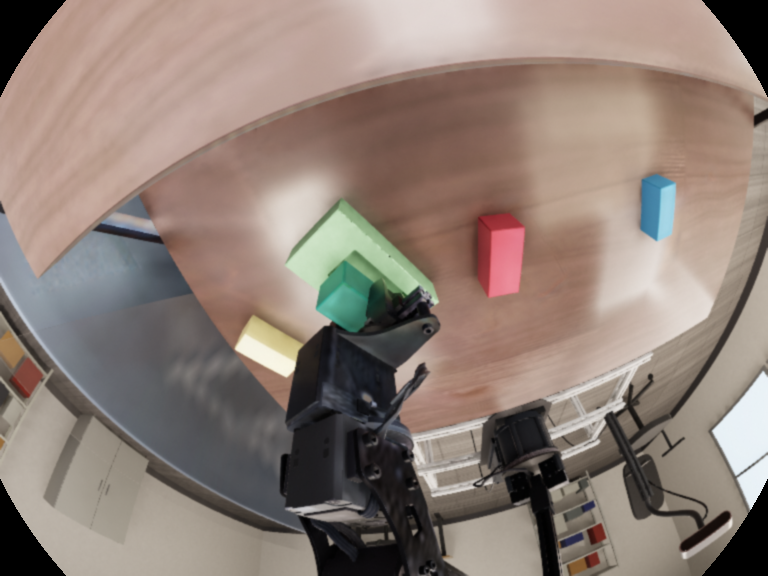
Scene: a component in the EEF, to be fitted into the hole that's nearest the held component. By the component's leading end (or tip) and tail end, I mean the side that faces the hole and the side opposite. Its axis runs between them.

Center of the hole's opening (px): (370, 287)
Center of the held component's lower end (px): (363, 296)
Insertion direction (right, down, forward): [-0.05, -0.56, 0.83]
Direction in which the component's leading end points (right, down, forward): [-0.07, -0.55, 0.83]
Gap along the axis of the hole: 7.5 mm
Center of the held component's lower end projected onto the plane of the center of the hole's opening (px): (363, 290)
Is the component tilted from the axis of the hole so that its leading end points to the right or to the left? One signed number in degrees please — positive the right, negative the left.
-1
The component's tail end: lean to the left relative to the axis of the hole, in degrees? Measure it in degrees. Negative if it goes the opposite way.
-1
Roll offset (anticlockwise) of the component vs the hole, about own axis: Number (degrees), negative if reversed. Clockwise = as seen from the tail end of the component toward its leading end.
2
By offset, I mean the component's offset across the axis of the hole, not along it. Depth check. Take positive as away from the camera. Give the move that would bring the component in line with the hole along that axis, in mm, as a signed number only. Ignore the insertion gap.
-2.7
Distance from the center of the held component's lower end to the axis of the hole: 5.9 mm
